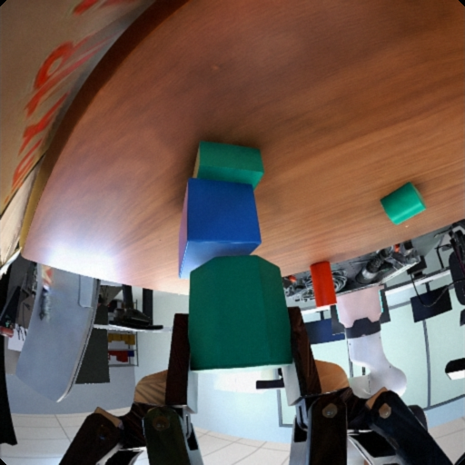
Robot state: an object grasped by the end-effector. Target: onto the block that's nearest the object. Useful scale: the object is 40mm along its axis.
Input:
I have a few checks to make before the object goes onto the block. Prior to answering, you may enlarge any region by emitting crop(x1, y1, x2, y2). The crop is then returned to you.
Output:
crop(140, 150, 380, 390)
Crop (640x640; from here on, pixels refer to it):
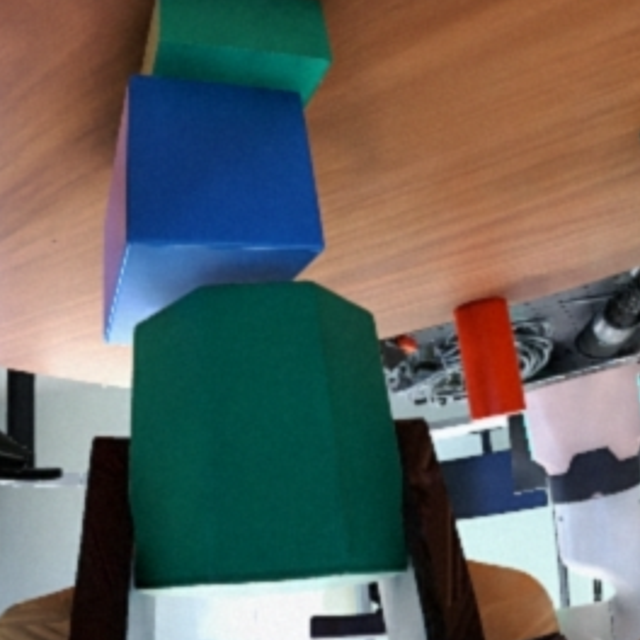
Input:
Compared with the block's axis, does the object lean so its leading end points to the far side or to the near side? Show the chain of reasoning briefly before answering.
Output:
If it were straight, the object would be seen about 77° from end-on
It's seen about 63° from end-on
Its tail end leans 77 - 63 = 14° to the near side, so its leading end points to the far side
Answer: far side
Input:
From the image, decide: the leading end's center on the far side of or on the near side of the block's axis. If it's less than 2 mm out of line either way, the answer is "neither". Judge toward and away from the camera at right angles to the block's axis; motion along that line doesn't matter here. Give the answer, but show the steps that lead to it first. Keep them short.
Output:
Leading end at [253, 341], block at [190, 308]
Gap along the axis ≈ 8.7 mm
Pushed straight on, it lands at [249, 291]
Its miss has a component of 14.3 px to the near side
Scale that way ≈ 1.67 px/mm
Offset = 14.3 / 1.67 = 8.6 mm
Answer: near side
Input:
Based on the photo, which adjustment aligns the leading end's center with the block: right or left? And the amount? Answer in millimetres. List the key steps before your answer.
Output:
Leading end at [253, 341], block at [190, 308]
Gap along the axis ≈ 8.7 mm
Pushed straight on, it lands at [249, 291]
Its miss has a component of 60.0 px right
Scale that way ≈ 5.7 px/mm
Offset = 60.0 / 5.7 = 10.5 mm
Answer: 10.5 mm left
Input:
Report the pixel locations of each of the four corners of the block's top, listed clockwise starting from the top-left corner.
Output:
[124, 241], [329, 249], [228, 346], [102, 345]
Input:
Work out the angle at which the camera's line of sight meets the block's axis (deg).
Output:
74
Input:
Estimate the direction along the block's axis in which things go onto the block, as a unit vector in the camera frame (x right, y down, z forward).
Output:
[-0.08, -0.91, 0.42]
